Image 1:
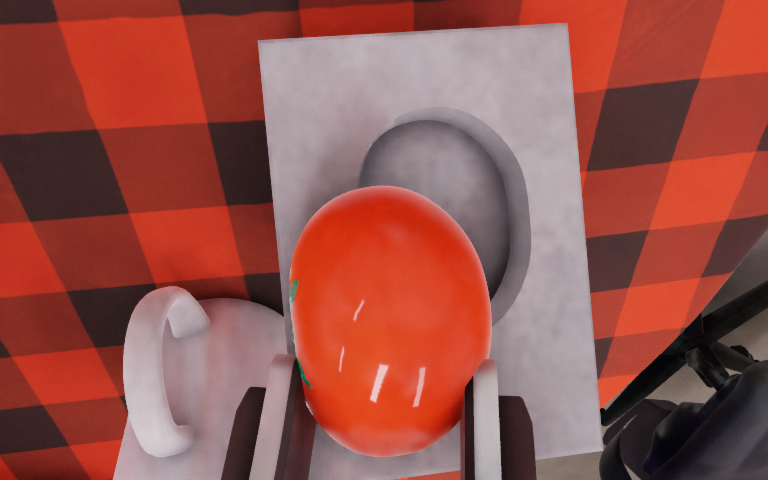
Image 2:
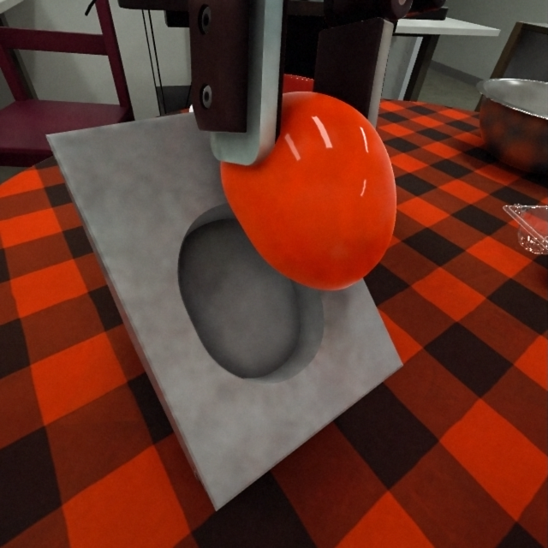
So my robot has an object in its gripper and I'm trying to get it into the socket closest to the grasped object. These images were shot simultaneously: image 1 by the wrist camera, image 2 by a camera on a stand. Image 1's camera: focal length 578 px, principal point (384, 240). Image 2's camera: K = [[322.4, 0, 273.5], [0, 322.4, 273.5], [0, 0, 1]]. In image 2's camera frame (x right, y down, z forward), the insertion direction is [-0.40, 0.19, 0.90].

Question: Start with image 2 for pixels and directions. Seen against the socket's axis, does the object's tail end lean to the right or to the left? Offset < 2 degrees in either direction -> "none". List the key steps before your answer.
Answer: Leading end at (298, 202)
20 mm back along its center line: (332, 161)
If it were straight, that would be at (335, 171)
The difference has a component of 1.7 px to the left
At about 3.39 px/mm, that's 1.7 / 3.39 = 0.5 mm
Its tail end leans asin(0.5 / 20) = 1° that way, so its leading end points to the right
Final answer: none

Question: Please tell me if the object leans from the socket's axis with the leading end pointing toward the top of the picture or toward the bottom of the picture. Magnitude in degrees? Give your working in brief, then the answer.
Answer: Leading end at (298, 202)
20 mm back along its center line: (332, 161)
If it were straight, that would be at (335, 171)
The difference has a component of 10.6 px toward the top of the picture
At about 3.53 px/mm, that's 10.6 / 3.53 = 3.0 mm
Its tail end leans asin(3.0 / 20) = 9° that way, so its leading end points toward the bottom of the picture
Final answer: down, 9 degrees

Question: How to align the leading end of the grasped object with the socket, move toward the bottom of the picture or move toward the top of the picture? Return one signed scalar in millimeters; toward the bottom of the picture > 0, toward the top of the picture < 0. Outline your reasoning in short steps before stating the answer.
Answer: Leading end at (298, 202), socket at (255, 290)
Gap along the axis ≈ 16.8 mm
Pushed straight in, it lands at (276, 220)
Its miss has a component of 72.1 px toward the top of the picture
Scale that way ≈ 2.79 px/mm
Offset = 72.1 / 2.79 = 25.8 mm
Final answer: +25.8

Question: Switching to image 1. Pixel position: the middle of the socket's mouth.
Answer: (444, 225)

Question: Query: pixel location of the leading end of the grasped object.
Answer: (388, 315)

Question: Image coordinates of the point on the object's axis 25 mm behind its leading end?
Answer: (399, 354)

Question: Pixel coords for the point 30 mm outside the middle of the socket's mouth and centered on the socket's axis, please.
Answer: (474, 223)

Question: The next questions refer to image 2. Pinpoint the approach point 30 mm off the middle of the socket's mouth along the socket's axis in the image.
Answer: (298, 272)

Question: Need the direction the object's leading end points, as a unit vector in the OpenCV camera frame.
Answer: [-0.37, 0.34, 0.86]

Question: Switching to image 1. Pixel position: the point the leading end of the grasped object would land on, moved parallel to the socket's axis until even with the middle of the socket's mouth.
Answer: (381, 306)

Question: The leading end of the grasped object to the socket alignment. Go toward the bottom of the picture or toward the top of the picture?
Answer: up
